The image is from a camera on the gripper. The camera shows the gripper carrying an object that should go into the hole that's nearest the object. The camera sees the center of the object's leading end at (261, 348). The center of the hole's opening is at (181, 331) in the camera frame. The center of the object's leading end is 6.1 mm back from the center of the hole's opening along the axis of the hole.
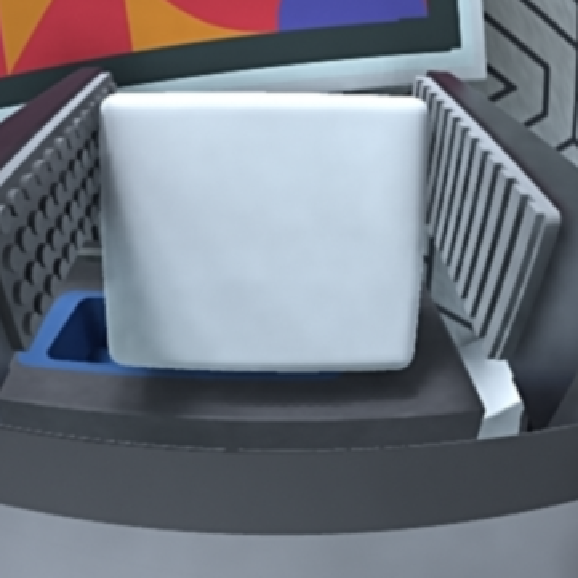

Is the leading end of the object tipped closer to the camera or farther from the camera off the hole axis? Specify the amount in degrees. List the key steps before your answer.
If it were straight, the object would be seen about 54° from end-on
It's seen about 66° from end-on
Its tail end leans 66 - 54 = 12° farther from the camera, so its leading end points closer to the camera
=> Closer, 12°
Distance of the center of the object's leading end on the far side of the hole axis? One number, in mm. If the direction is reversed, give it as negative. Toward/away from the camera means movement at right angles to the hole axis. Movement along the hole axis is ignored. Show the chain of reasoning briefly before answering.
Leading end at (261, 348), hole at (181, 331)
Gap along the axis ≈ 6.1 mm
Pushed straight in, it lands at (261, 371)
Its miss has a component of 45.2 px closer to the camera
Scale that way ≈ 2.58 px/mm
Offset = 45.2 / 2.58 = 17.5 mm
=> -17.5
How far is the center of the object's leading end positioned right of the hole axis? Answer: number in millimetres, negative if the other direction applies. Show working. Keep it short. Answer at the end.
Leading end at (261, 348), hole at (181, 331)
Gap along the axis ≈ 6.1 mm
Pushed straight in, it lands at (261, 371)
Its miss has a component of 76.8 px right
Scale that way ≈ 4.46 px/mm
Offset = 76.8 / 4.46 = 17.2 mm
=> 17.2
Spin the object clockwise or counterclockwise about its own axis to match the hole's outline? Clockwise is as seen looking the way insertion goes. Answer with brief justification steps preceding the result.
Across its leading end, its midline runs from (125, 342) to (396, 347)
Matched to the hole, that would run from (126, 341) to (397, 348)
So it's rolled about 2° counterclockwise
=> Clockwise
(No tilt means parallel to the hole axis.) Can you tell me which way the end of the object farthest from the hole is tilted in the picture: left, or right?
Right
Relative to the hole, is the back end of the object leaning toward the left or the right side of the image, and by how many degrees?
Toward the right side, 3 degrees
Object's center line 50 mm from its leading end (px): (264, 99)
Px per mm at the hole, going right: 4.2
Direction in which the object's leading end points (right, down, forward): [-0.01, 0.99, 0.12]
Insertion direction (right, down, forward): [0.03, 0.95, 0.31]
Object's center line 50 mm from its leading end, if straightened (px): (255, 102)
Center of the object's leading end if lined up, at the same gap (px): (179, 309)
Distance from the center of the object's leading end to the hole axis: 24.6 mm
